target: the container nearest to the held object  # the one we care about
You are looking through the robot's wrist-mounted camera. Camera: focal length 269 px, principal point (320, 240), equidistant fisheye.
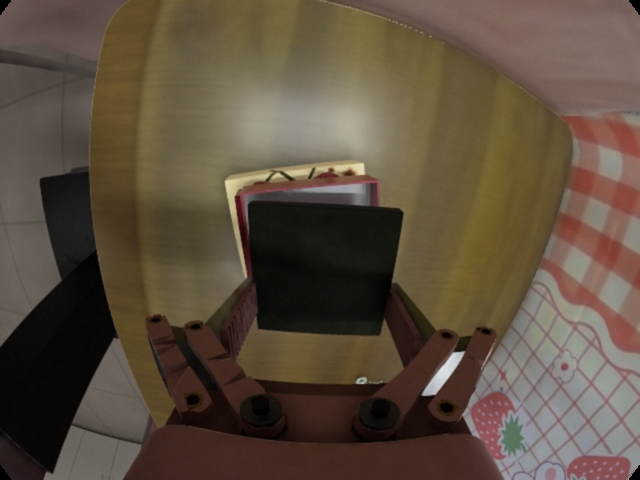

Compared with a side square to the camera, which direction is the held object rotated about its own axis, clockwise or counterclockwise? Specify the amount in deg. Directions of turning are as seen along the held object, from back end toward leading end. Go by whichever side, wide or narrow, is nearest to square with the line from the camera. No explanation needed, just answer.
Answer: 0°
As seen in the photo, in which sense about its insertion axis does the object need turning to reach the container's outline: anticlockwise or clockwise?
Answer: anticlockwise
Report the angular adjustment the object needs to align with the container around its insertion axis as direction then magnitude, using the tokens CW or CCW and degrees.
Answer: CCW 6
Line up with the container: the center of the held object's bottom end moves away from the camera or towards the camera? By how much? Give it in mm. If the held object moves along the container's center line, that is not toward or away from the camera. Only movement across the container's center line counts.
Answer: Towards, 3.5 mm
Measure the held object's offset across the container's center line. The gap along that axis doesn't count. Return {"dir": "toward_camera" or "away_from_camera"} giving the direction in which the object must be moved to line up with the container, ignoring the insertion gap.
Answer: {"dir": "toward_camera"}
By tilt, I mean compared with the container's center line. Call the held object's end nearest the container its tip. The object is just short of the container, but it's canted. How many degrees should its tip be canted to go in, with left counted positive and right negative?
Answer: +12°
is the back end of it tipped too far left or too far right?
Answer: left
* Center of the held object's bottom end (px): (322, 272)
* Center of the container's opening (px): (316, 253)
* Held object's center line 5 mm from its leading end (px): (322, 277)
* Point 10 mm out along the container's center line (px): (319, 260)
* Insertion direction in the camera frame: [-0.18, -0.38, 0.91]
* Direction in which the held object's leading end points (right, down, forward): [0.04, -0.39, 0.92]
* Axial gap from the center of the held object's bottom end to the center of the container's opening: 18.5 mm
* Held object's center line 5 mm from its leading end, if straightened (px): (323, 277)
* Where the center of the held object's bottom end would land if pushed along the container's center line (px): (316, 258)
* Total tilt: 12°
